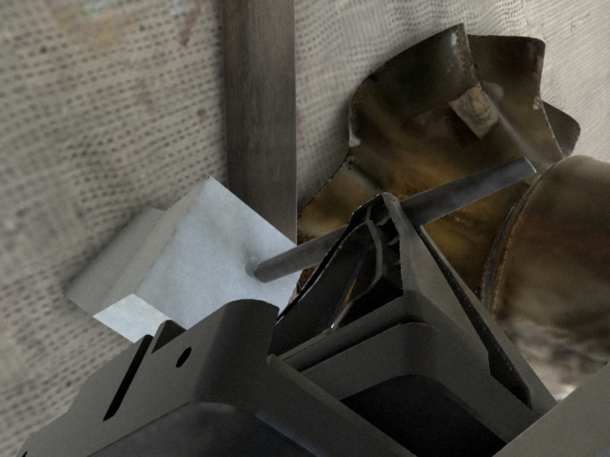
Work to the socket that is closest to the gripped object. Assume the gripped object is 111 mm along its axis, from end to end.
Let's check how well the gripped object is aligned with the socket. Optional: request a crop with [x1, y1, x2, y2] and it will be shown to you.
[230, 230, 330, 330]
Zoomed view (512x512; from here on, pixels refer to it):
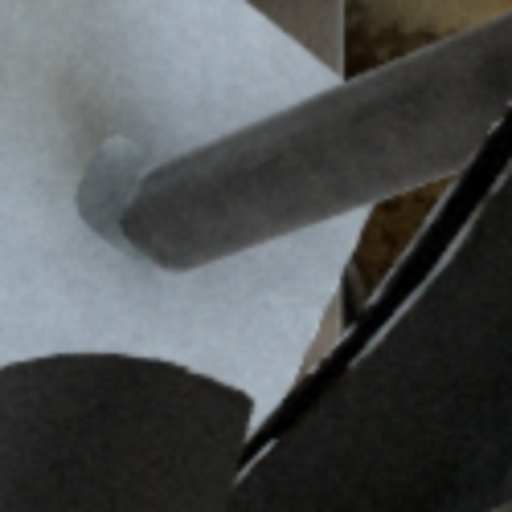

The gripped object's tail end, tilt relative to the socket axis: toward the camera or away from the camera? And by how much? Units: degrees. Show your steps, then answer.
Leading end at (160, 222)
30 mm back along its center line: (406, 123)
If it were straight, that would be at (403, 119)
The difference has a component of 1.7 px away from the camera
At about 11.51 px/mm, that's 1.7 / 11.51 = 0.1 mm
Its tail end leans asin(0.1 / 30) = 0° that way
Answer: 0°

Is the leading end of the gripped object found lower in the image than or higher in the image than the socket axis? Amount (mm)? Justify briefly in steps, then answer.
Leading end at (160, 222), socket at (131, 198)
Gap along the axis ≈ 2.7 mm
Pushed straight in, it lands at (141, 231)
Its miss has a component of 34.0 px down in the image
Scale that way ≈ 13.29 px/mm
Offset = 34.0 / 13.29 = 2.6 mm
Answer: Lower, 2.6 mm

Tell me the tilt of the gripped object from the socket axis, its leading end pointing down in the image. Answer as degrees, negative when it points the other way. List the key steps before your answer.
Leading end at (160, 222)
30 mm back along its center line: (406, 123)
If it were straight, that would be at (403, 119)
The difference has a component of 5.3 px down in the image
At about 15.11 px/mm, that's 5.3 / 15.11 = 0.4 mm
Its tail end leans asin(0.4 / 30) = 1° that way, so its leading end points up in the image
Answer: -1

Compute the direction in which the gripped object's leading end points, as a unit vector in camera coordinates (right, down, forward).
[-0.60, 0.28, 0.75]

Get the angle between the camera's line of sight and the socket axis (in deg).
35°
